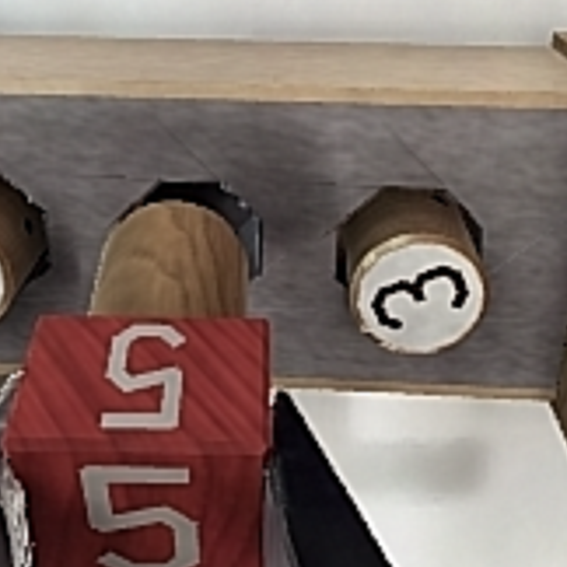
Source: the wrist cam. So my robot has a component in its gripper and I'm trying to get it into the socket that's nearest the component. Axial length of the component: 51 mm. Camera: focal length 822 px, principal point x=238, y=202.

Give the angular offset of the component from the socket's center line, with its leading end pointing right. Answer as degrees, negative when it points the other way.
-7

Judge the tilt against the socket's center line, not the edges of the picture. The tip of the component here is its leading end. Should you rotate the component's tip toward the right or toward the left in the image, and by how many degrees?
Toward the right, 7°

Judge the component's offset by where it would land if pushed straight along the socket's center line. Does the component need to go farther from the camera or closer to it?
Farther from the camera, by 12 mm.

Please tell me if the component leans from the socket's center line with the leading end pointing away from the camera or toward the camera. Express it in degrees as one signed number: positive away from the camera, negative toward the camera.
-12

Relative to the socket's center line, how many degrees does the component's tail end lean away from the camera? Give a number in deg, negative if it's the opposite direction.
+12
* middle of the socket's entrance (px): x=191, y=245
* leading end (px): x=176, y=250
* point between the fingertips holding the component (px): x=153, y=427
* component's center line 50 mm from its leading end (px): x=144, y=517
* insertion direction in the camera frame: [0.07, -0.39, 0.92]
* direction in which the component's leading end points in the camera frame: [0.02, -0.60, 0.80]
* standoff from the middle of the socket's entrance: 26 mm
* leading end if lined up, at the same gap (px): x=172, y=311
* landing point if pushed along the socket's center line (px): x=195, y=191
